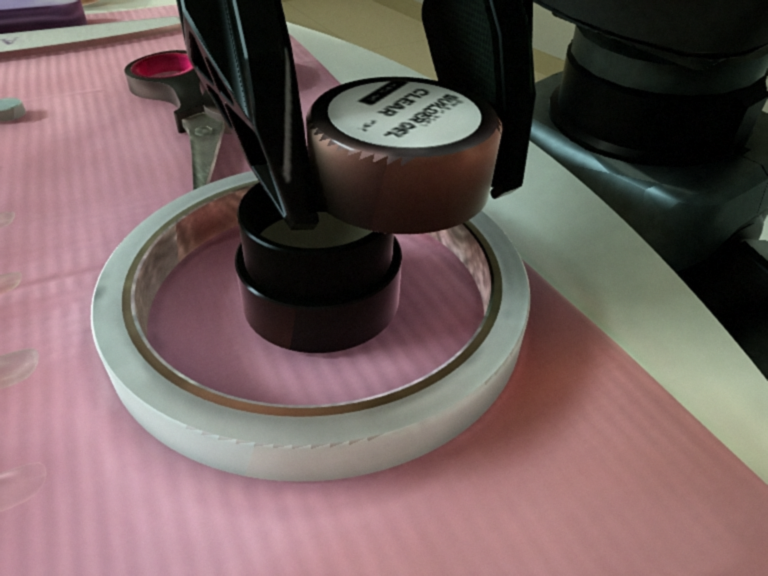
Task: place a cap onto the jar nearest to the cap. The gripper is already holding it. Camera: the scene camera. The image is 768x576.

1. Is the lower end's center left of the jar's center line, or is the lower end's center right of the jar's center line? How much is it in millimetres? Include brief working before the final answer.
Lower end at (399, 183), jar at (316, 204)
Gap along the axis ≈ 4.4 mm
Pushed straight on, it lands at (398, 201)
Its miss has a component of 81.6 px right
Scale that way ≈ 4.76 px/mm
Offset = 81.6 / 4.76 = 17.1 mm
Answer: 17.1 mm right

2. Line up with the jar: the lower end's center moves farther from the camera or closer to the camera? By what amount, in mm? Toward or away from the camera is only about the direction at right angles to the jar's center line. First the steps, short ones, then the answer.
Lower end at (399, 183), jar at (316, 204)
Gap along the axis ≈ 4.4 mm
Pushed straight on, it lands at (398, 201)
Its miss has a component of 3.2 px farther from the camera
Scale that way ≈ 2.61 px/mm
Offset = 3.2 / 2.61 = 1.2 mm
Answer: 1.2 mm closer

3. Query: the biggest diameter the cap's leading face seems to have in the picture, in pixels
181

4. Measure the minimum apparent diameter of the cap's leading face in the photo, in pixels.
94

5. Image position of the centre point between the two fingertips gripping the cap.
(407, 215)

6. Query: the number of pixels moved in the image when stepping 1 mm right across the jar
4.8

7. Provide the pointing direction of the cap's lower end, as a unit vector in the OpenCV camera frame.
[-0.03, 0.75, 0.66]

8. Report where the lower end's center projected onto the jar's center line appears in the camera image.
(315, 186)

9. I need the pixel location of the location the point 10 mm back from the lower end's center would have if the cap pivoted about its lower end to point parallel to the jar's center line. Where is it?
(401, 138)

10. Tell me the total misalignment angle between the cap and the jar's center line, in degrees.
1
